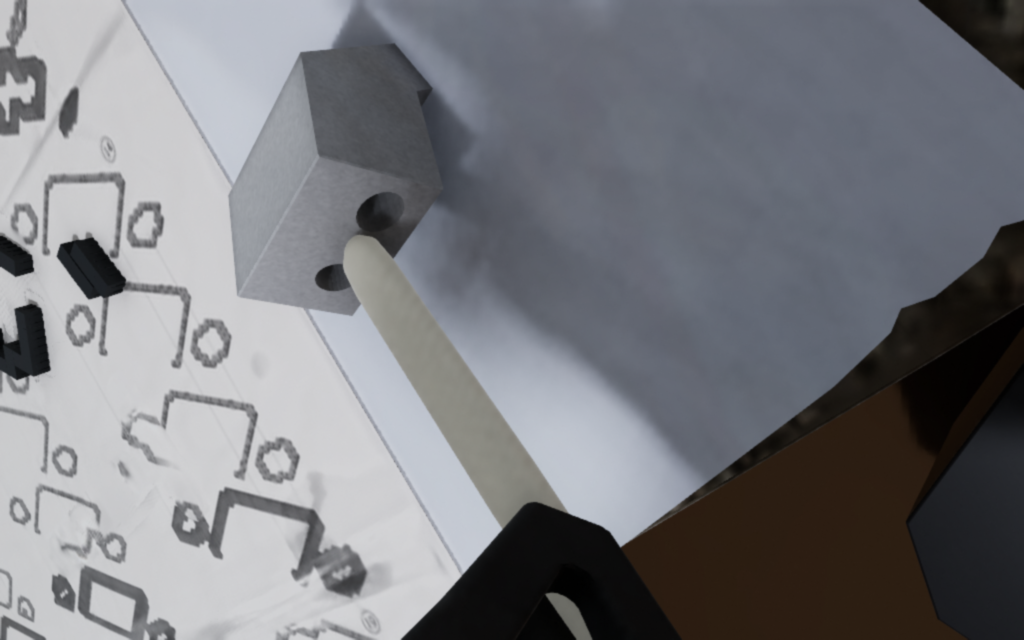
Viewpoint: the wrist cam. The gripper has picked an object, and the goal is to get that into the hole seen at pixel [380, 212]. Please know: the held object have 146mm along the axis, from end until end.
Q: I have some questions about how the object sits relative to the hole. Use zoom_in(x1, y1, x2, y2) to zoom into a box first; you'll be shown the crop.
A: zoom_in(190, 150, 560, 520)
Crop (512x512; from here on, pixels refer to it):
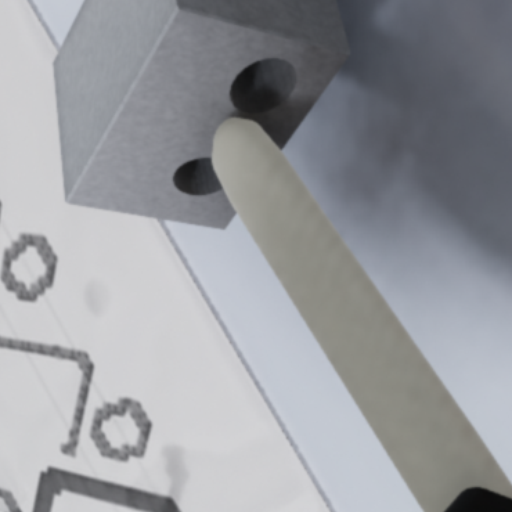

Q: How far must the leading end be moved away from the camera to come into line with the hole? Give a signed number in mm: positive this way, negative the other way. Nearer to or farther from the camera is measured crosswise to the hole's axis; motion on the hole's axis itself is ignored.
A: -7.8

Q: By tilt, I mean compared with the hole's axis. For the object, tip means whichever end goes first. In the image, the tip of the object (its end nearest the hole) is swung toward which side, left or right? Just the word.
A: left

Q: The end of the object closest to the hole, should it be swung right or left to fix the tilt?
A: It should be swung right.

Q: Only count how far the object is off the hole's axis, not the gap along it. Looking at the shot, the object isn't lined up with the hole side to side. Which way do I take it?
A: Right

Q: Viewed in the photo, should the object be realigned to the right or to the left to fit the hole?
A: Right

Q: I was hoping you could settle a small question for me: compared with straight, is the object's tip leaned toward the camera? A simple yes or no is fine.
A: No

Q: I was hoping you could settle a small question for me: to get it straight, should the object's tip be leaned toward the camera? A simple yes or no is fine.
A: Yes

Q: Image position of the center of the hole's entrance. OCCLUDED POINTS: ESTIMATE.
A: x=263, y=86

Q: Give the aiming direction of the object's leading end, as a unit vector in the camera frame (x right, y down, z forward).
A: [-0.47, -0.59, 0.65]

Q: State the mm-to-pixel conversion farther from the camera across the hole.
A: 4.3

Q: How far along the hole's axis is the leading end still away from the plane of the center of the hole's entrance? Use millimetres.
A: 2.1 mm

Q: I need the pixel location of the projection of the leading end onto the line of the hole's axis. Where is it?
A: x=265, y=95

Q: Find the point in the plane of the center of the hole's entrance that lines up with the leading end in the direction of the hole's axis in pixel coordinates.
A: x=226, y=126

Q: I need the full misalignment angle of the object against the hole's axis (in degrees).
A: 19 degrees
